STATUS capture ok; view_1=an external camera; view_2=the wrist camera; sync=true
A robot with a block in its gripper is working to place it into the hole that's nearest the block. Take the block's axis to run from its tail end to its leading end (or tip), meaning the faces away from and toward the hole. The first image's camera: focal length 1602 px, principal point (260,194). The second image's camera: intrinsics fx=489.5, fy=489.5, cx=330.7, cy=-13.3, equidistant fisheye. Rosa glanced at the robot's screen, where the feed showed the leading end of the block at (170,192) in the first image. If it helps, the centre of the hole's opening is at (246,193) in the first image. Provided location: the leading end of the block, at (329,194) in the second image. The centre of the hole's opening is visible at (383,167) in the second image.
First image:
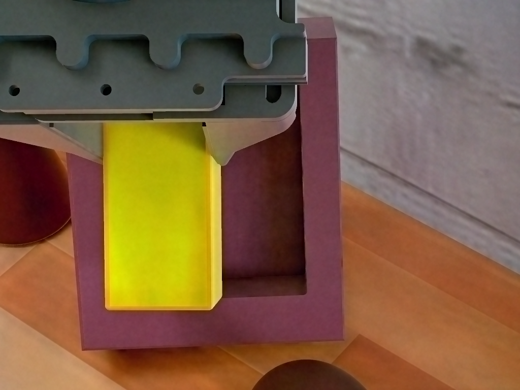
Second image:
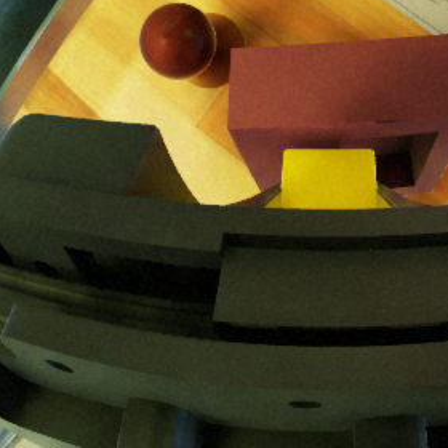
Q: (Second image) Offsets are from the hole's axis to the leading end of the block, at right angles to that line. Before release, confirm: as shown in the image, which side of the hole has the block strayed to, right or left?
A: Left
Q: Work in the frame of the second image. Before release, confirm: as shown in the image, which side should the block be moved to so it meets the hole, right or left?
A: Right
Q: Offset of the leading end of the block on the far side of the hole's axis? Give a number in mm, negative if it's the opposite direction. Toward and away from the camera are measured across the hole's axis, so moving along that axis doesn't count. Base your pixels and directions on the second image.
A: -5.6
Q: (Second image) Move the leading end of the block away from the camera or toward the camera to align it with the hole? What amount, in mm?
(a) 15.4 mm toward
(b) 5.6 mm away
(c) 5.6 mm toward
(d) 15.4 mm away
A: b
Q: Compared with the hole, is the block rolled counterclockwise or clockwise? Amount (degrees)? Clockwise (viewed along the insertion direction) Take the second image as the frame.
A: Clockwise, 1°
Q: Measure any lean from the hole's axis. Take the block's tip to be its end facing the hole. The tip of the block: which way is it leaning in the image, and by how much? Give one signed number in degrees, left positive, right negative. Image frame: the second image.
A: -3°
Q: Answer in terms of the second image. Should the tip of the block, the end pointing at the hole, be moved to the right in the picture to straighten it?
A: No
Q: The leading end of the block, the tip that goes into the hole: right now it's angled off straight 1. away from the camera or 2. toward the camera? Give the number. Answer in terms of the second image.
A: 1
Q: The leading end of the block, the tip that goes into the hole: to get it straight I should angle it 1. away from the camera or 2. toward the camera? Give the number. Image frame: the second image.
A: 2
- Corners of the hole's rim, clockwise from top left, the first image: (183,86), (300,82), (307,294), (194,299)
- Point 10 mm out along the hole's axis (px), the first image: (246,203)
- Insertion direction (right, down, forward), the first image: [0.00, -0.30, 0.95]
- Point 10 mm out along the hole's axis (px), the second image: (386,191)
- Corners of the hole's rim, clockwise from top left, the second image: (339,140), (439,131), (414,186), (340,192)
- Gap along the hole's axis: 10.6 mm
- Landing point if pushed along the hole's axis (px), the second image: (327,168)
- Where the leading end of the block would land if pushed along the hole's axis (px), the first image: (172,181)
